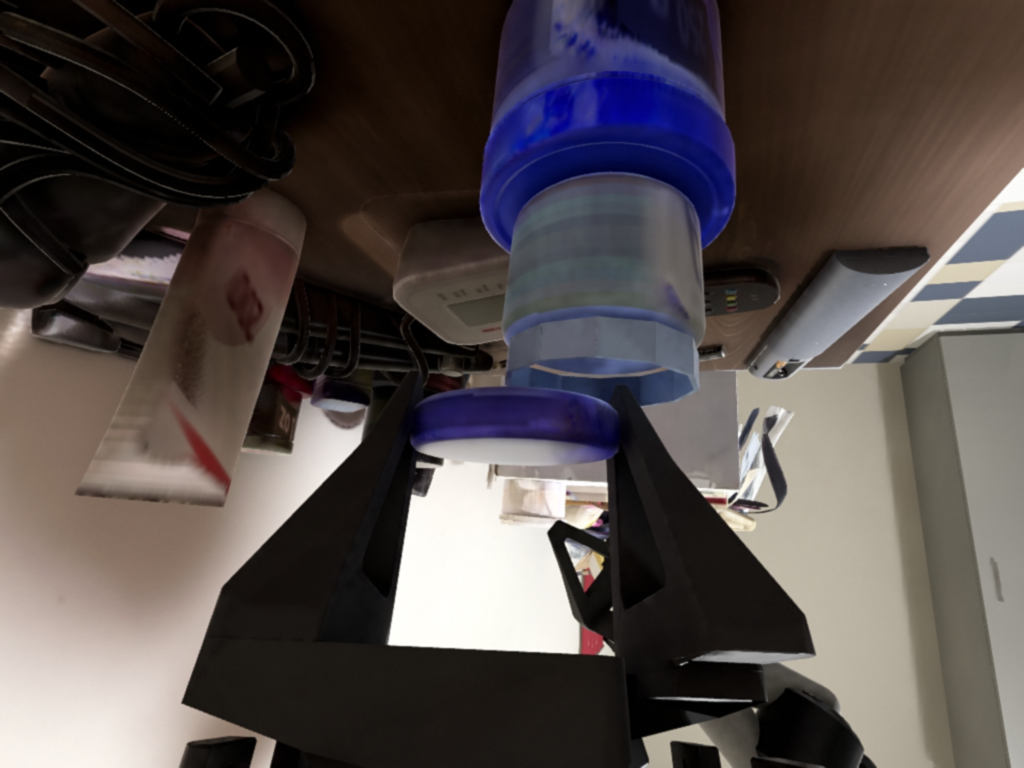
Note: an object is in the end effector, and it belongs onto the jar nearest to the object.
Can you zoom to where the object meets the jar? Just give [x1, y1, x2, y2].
[370, 80, 980, 690]
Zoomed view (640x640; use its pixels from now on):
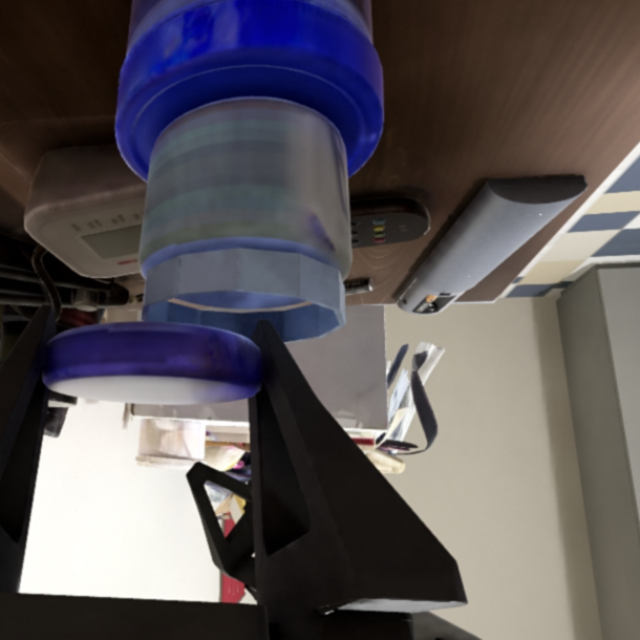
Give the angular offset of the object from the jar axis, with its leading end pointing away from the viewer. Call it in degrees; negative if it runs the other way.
1
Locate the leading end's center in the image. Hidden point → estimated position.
(155, 346)
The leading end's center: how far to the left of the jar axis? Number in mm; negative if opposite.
22.7
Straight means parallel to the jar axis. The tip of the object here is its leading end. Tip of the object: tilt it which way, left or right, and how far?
2° to the right
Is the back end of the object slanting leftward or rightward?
It slants rightward.
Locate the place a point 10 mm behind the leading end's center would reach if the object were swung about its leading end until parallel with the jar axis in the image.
(152, 381)
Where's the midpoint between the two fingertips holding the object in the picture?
(154, 322)
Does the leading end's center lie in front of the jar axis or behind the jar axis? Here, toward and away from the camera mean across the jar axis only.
behind
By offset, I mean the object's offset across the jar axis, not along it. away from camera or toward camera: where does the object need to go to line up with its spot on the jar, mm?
toward camera, 6.9 mm
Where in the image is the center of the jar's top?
(239, 322)
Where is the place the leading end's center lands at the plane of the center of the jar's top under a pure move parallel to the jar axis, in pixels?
(156, 323)
